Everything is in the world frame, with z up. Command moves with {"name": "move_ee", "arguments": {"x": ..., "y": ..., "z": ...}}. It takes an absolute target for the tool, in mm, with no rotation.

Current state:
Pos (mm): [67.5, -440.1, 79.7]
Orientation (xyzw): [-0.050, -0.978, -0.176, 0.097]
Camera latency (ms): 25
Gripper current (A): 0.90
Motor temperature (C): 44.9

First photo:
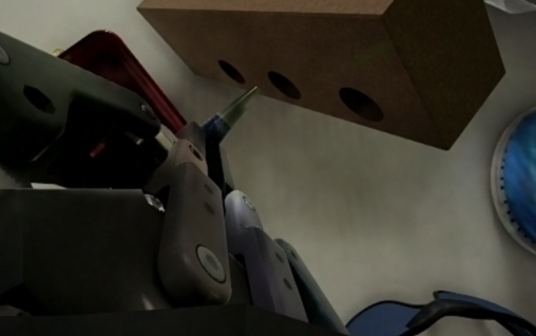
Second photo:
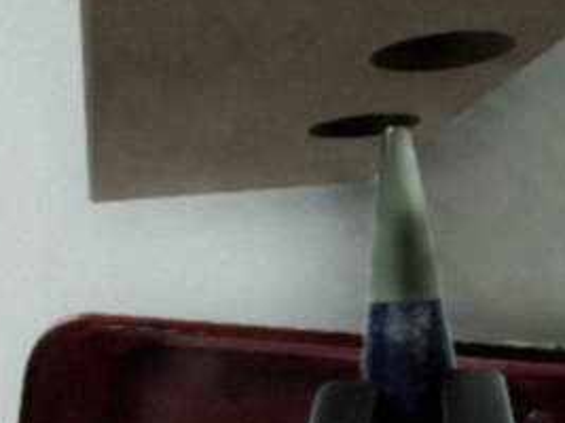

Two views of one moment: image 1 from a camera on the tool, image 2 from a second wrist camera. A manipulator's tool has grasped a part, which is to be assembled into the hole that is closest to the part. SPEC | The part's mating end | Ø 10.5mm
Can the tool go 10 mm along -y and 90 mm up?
{"name": "move_ee", "arguments": {"x": 67.5, "y": -450.1, "z": 169.7}}
